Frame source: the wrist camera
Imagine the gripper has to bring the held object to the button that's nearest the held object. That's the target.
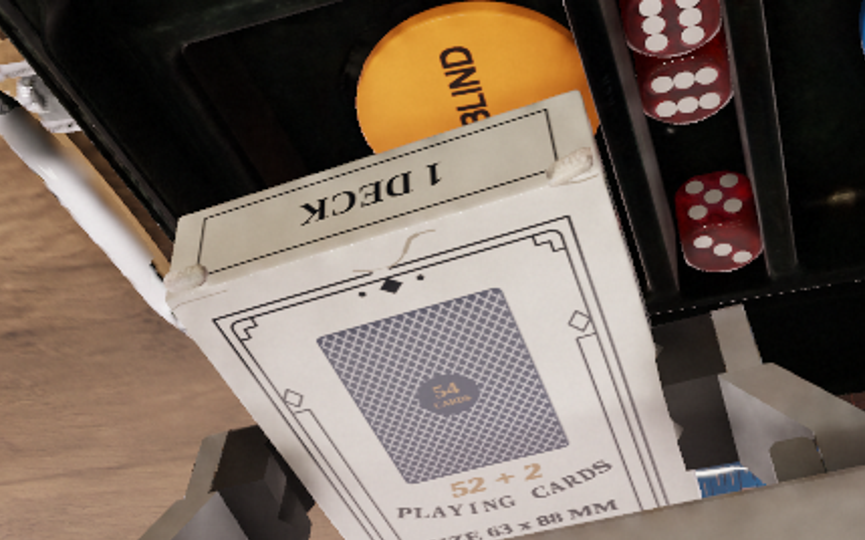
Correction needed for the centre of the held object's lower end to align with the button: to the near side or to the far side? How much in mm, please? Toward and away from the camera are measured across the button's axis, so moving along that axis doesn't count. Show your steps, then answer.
Leading end at (462, 344), button at (478, 114)
Gap along the axis ≈ 52.1 mm
Pushed straight on, it lands at (469, 137)
Its miss has a component of 23.4 px to the far side
Scale that way ≈ 3.69 px/mm
Offset = 23.4 / 3.69 = 6.3 mm
Final answer: near side, 6.3 mm
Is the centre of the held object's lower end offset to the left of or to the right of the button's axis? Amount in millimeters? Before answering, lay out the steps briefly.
Leading end at (462, 344), button at (478, 114)
Gap along the axis ≈ 52.1 mm
Pushed straight on, it lands at (469, 137)
Its miss has a component of 7.6 px left
Scale that way ≈ 4.98 px/mm
Offset = 7.6 / 4.98 = 1.5 mm
Final answer: left, 1.5 mm
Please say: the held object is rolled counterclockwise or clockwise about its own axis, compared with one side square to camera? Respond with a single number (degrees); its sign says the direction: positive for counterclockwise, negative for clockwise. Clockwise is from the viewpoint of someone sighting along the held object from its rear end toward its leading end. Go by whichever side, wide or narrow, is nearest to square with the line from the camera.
+15
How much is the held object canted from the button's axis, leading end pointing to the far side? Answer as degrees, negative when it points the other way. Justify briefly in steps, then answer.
If it were straight, the held object would be seen about 54° from end-on
It's seen about 47° from end-on
Its rear end leans 54 - 47 = 7° to the near side, so its leading end points to the far side
Final answer: +7
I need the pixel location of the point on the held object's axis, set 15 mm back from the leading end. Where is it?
(469, 411)
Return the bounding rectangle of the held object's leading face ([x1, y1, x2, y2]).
[176, 85, 688, 517]
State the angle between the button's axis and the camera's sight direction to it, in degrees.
42°
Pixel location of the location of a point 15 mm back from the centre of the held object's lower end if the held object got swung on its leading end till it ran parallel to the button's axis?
(460, 417)
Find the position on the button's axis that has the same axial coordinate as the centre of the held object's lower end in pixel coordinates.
(472, 323)
